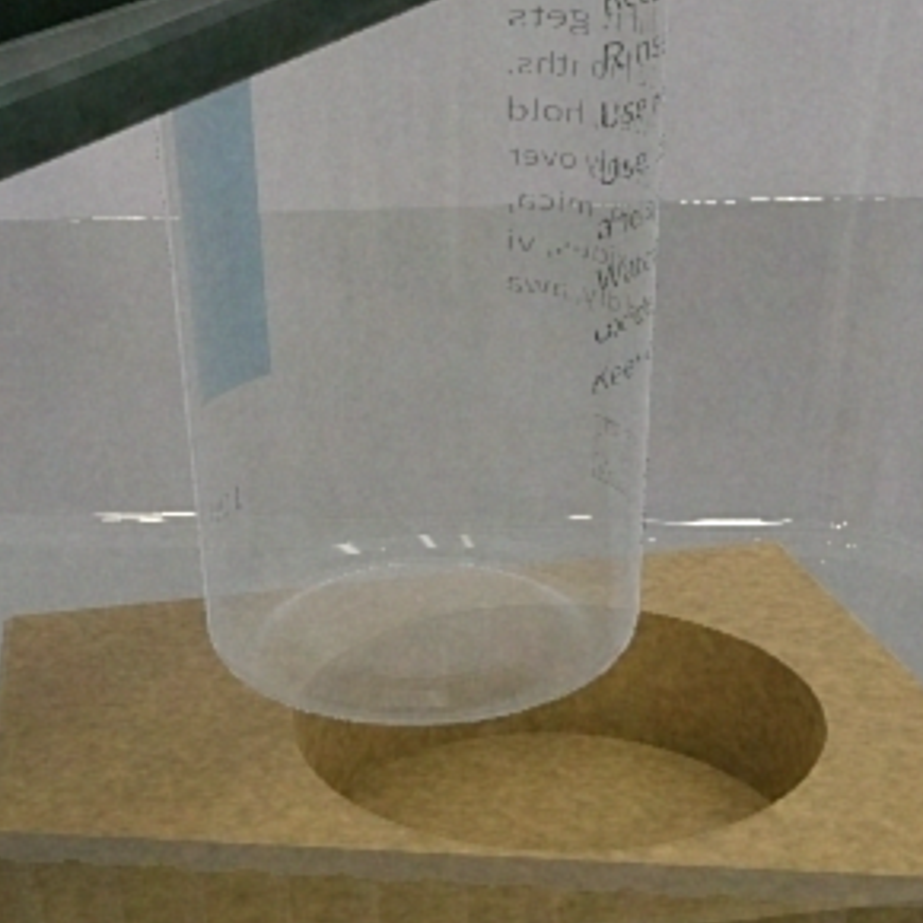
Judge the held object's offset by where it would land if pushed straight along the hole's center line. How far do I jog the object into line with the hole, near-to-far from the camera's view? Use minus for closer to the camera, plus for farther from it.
-10.9 mm

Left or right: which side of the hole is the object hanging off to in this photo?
left

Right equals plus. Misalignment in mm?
-11.2 mm

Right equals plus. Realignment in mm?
11.2 mm
